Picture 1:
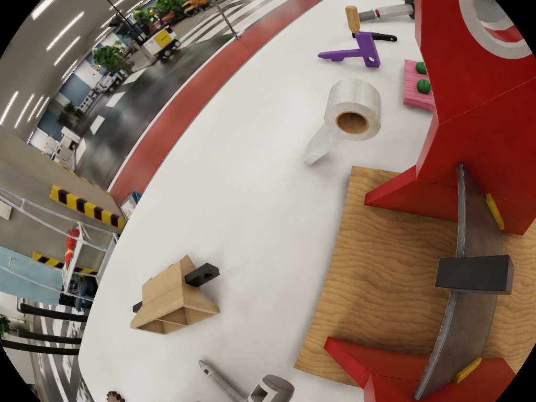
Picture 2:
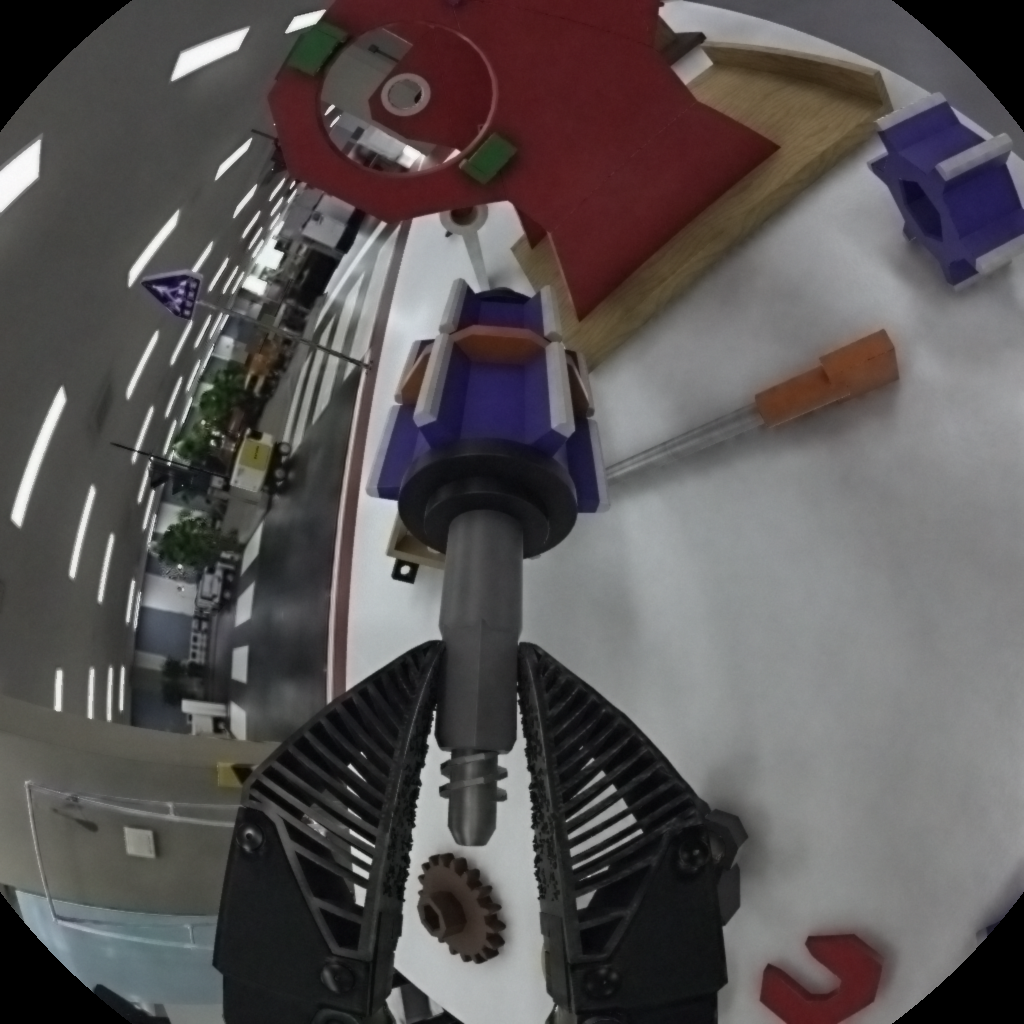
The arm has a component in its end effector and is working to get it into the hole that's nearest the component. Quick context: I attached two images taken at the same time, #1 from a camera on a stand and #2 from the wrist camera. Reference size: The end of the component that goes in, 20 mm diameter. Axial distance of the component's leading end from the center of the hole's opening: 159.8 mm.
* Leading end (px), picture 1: (280, 382)
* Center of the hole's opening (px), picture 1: (352, 123)
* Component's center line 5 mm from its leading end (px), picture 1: (275, 389)
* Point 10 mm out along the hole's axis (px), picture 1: (350, 134)
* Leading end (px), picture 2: (502, 302)
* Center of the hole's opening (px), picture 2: (463, 213)
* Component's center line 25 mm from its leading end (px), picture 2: (500, 325)
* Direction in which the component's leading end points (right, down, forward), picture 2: [0.02, -0.80, 0.60]
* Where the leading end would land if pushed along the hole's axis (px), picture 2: (463, 213)
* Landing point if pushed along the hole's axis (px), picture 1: (352, 122)

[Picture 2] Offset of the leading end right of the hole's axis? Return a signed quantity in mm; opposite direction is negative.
-0.2

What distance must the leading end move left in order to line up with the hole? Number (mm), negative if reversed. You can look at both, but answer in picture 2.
-0.2

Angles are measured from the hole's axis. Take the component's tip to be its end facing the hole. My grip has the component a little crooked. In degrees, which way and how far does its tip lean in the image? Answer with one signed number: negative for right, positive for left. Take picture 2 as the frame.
-11°

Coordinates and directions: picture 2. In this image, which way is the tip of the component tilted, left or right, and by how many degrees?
Right, 11 degrees

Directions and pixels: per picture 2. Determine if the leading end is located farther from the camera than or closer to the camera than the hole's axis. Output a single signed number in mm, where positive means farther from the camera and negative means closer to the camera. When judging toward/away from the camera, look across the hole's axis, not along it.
-0.7

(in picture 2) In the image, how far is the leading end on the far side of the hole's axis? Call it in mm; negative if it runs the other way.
-0.7

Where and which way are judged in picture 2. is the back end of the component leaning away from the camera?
no

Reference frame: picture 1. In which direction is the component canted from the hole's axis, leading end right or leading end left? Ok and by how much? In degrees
8 degrees right

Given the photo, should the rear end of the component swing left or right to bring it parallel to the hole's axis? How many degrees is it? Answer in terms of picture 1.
8 degrees right
